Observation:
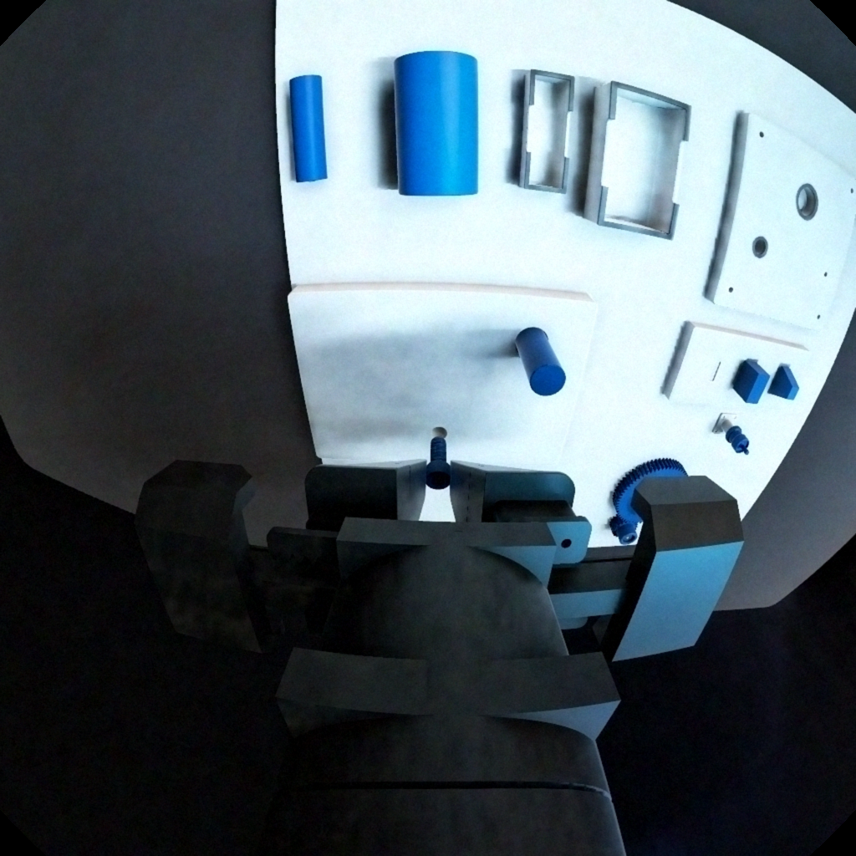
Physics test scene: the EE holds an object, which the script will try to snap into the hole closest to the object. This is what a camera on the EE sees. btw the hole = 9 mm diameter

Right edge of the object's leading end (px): (446, 442)
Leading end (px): (438, 442)
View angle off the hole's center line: 39°
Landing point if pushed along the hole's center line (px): (438, 421)
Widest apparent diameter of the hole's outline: 16 px
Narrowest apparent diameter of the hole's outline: 12 px
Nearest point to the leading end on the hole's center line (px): (438, 455)
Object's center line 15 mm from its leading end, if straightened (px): (438, 462)
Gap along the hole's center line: 18.4 mm
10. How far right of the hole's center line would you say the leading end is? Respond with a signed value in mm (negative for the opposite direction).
-0.2
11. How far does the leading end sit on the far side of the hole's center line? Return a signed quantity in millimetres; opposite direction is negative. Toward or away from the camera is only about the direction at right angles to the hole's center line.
-8.8
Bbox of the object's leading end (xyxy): [430, 436, 446, 448]
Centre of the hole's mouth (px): (438, 433)
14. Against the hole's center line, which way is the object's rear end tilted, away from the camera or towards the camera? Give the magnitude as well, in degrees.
1° towards
